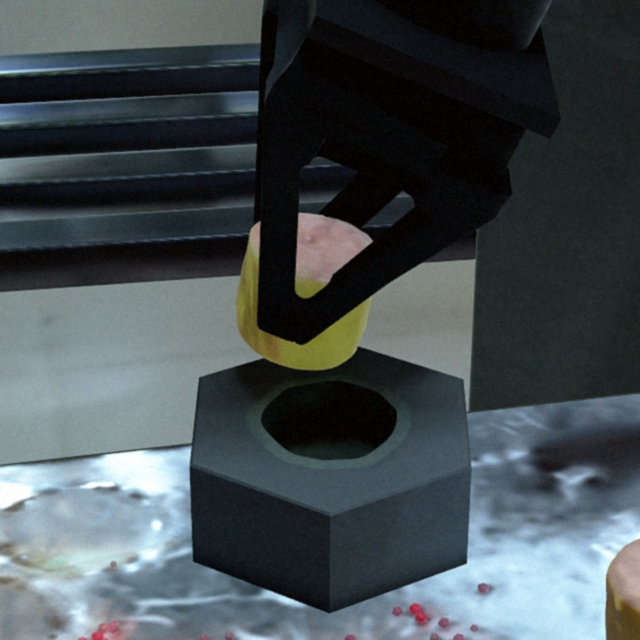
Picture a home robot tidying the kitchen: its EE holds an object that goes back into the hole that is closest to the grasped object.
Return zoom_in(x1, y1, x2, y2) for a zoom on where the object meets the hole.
zoom_in(160, 220, 480, 540)
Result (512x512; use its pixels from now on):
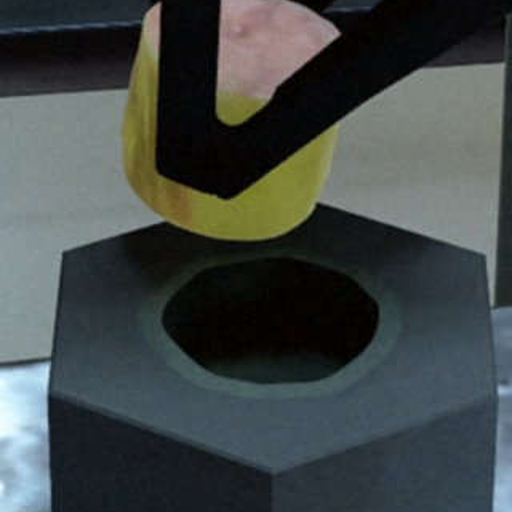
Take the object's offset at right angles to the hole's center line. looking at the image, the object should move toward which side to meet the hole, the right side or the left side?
the right side
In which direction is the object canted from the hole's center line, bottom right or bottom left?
left
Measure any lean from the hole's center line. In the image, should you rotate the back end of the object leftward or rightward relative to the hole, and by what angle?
Leftward, 9.7°
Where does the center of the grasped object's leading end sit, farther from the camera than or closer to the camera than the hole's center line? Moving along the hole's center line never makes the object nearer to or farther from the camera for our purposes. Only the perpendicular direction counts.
farther
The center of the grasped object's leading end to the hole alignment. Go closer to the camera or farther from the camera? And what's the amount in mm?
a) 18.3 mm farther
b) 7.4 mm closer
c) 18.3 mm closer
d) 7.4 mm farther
c
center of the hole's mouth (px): (273, 319)
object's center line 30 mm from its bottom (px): (248, 48)
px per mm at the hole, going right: 5.7
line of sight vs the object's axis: 59.2°
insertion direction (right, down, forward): [0.00, 0.85, 0.52]
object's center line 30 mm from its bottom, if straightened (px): (219, 47)
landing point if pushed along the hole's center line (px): (219, 262)
